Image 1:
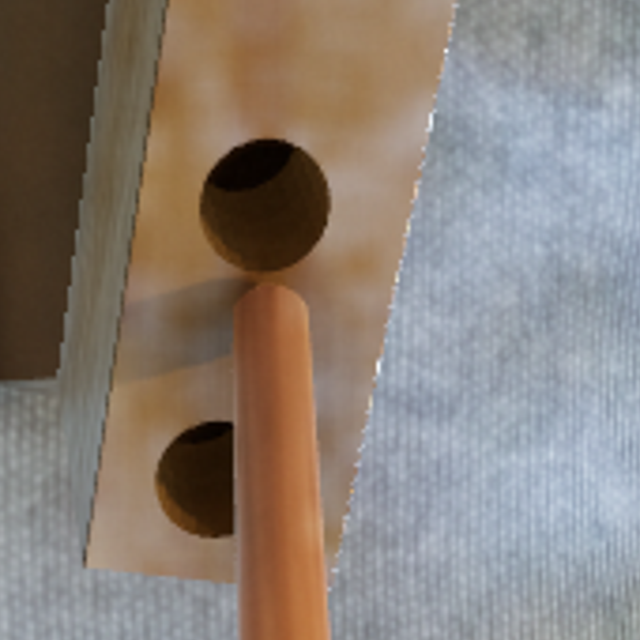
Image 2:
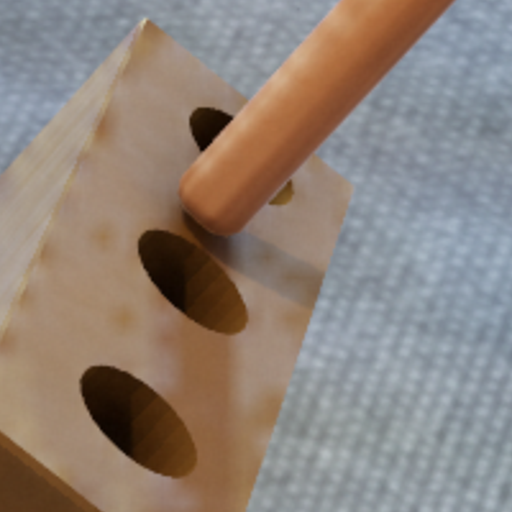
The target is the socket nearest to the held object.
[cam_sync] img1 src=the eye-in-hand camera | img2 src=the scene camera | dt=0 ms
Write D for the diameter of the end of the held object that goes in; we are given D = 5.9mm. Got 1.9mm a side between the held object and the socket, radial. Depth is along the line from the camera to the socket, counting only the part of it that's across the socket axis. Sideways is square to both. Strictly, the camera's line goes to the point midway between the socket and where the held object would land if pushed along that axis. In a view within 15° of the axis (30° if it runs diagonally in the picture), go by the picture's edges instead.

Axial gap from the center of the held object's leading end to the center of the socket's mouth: 0.7 mm
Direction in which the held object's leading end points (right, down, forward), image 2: [-0.67, 0.73, 0.15]
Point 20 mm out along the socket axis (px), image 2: x=375, y=86
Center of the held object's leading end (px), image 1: x=269, y=307
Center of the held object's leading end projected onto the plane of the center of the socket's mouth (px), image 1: x=268, y=304
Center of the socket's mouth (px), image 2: x=192, y=281
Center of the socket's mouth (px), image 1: x=265, y=206
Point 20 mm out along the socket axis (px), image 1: x=299, y=306
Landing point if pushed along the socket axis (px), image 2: x=192, y=224
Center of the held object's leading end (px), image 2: x=198, y=218

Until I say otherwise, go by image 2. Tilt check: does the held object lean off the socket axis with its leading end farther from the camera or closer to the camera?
Closer

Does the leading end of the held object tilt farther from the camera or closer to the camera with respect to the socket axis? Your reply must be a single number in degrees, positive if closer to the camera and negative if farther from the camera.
16.0

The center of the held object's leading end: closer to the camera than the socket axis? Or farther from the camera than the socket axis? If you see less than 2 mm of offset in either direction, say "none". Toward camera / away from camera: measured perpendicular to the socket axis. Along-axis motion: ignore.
Farther

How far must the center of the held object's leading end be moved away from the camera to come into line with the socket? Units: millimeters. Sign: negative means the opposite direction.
-6.7
